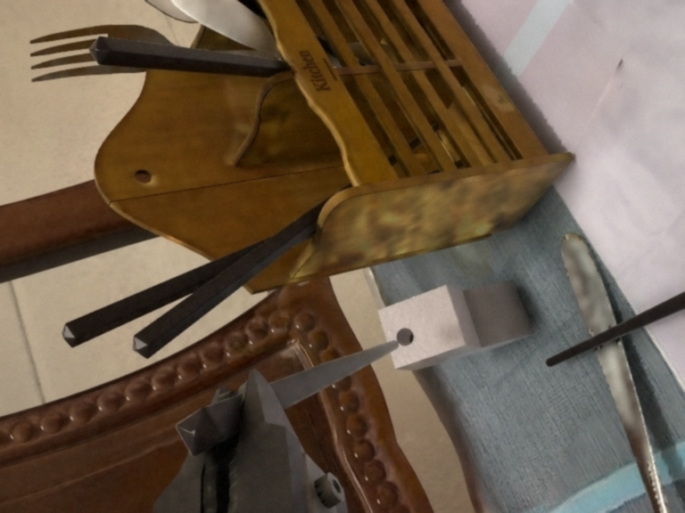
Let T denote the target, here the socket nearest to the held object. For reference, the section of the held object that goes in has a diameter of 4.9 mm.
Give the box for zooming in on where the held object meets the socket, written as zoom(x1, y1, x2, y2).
zoom(340, 280, 440, 380)
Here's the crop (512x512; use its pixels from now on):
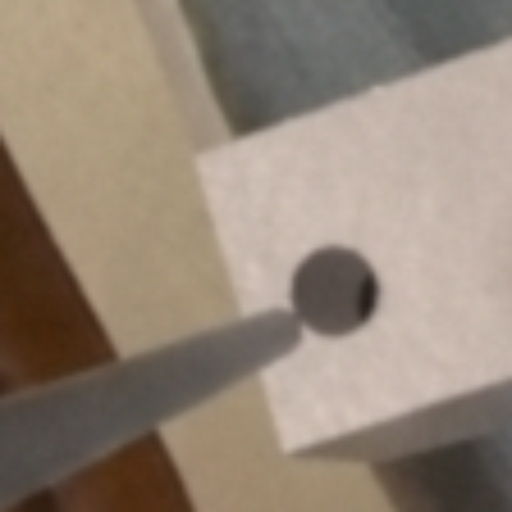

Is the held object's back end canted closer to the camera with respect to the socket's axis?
Yes

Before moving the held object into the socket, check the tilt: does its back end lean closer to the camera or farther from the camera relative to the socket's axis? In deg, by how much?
Closer, 11.5°

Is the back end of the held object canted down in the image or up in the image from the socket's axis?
Down

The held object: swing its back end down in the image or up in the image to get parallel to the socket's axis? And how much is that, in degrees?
Up, 4.9°

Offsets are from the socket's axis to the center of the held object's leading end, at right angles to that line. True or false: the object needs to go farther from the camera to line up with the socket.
True

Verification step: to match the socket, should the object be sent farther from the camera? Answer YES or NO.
YES

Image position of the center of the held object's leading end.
[279, 331]

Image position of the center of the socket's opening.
[333, 291]

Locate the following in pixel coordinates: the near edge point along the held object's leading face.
[304, 334]

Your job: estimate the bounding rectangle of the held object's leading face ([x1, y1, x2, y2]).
[255, 306, 304, 355]

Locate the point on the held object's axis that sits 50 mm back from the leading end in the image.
[186, 372]

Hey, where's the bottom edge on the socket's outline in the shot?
[326, 337]

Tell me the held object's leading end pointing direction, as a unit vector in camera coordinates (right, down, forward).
[0.21, 0.04, 0.98]

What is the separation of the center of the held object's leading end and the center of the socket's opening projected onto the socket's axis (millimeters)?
27.7 mm

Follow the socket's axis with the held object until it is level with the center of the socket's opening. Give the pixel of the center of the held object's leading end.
[372, 344]

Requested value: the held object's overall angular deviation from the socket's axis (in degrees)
12.5°
